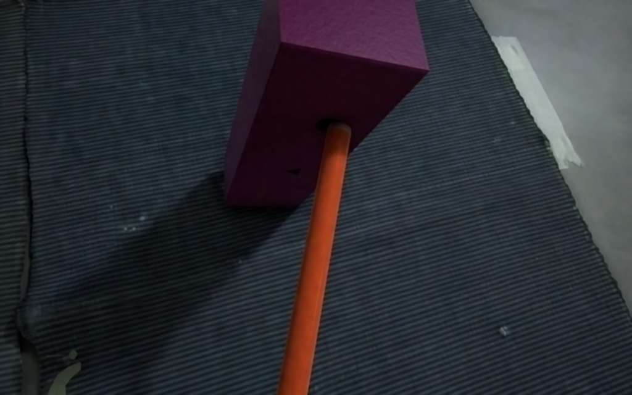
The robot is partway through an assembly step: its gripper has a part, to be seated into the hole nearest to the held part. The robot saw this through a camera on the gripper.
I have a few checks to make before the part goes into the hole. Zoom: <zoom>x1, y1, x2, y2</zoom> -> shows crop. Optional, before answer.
<zoom>310, 80, 410, 180</zoom>
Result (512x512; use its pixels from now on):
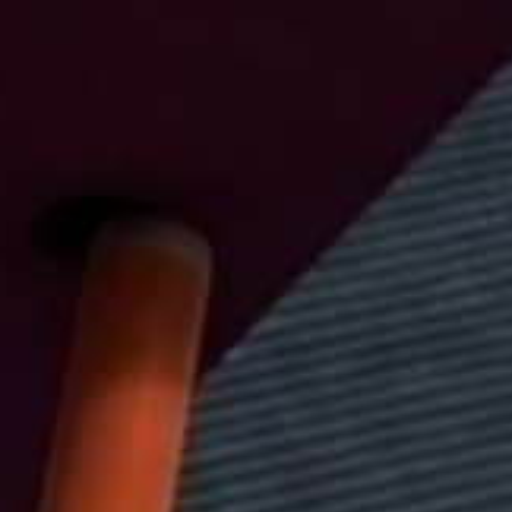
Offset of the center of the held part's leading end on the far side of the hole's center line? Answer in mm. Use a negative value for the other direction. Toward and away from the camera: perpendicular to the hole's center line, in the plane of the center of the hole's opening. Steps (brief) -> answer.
Leading end at (152,247), hole at (95,229)
Gap along the axis ≈ 2.7 mm
Pushed straight in, it lands at (148,212)
Its miss has a component of 9.9 px towards the camera
Scale that way ≈ 7.33 px/mm
Offset = 9.9 / 7.33 = 1.4 mm
=> -1.4
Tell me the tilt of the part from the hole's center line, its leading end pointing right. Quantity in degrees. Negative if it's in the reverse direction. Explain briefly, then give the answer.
Leading end at (152,247)
10 mm back along its center line: (129,375)
If it were straight, that would be at (168,377)
The difference has a component of 38.0 px left
At about 14.9 px/mm, that's 38.0 / 14.9 = 2.6 mm
Its tail end leans asin(2.6 / 10) = 15° that way, so its leading end points right
=> +15
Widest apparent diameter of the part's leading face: 121 px
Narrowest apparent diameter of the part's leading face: 63 px
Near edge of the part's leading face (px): (150,213)
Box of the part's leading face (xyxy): [93, 213, 212, 278]
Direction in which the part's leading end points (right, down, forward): [0.18, -0.93, 0.33]
